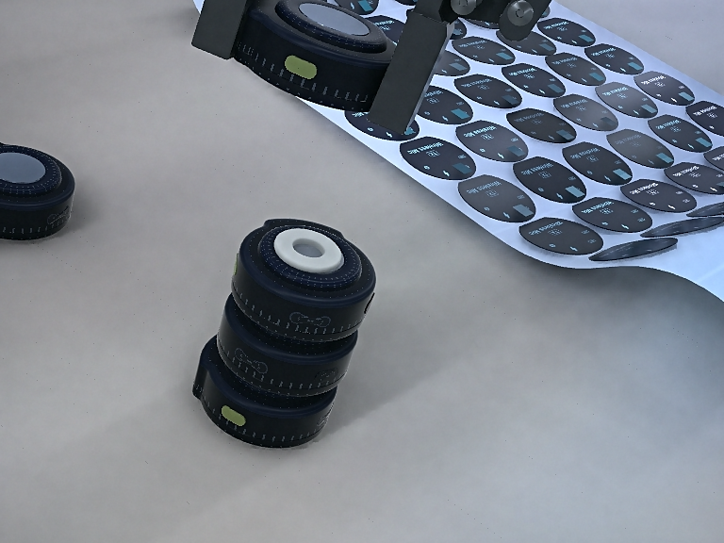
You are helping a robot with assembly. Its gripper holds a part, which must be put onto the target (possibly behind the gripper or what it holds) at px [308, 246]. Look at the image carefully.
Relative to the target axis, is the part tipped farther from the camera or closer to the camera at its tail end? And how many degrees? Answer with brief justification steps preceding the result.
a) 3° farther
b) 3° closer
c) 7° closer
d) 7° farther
If it were straight, the part would be seen about 65° from end-on
It's seen about 72° from end-on
Its tail end leans 72 - 65 = 7° farther from the camera, so its lower end points closer to the camera
Answer: d
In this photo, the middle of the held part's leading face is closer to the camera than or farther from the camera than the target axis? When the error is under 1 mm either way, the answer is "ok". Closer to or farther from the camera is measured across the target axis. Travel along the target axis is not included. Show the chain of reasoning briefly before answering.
Lower end at (308, 76), target at (308, 246)
Gap along the axis ≈ 36.6 mm
Pushed straight on, it lands at (266, 233)
Its miss has a component of 1.1 px farther from the camera
Scale that way ≈ 2.57 px/mm
Offset = 1.1 / 2.57 = 0.4 mm
Answer: ok
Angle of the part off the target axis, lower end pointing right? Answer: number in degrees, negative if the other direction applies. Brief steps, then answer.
Lower end at (308, 76)
10 mm back along its center line: (326, 27)
If it were straight, that would be at (321, 28)
The difference has a component of 3.7 px right
At about 5.38 px/mm, that's 3.7 / 5.38 = 0.7 mm
Its tail end leans asin(0.7 / 10) = 4° that way, so its lower end points left
Answer: -4
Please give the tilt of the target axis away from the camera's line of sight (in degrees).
58
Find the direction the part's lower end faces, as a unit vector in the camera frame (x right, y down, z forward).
[-0.34, 0.84, 0.42]
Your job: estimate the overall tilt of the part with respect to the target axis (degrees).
8
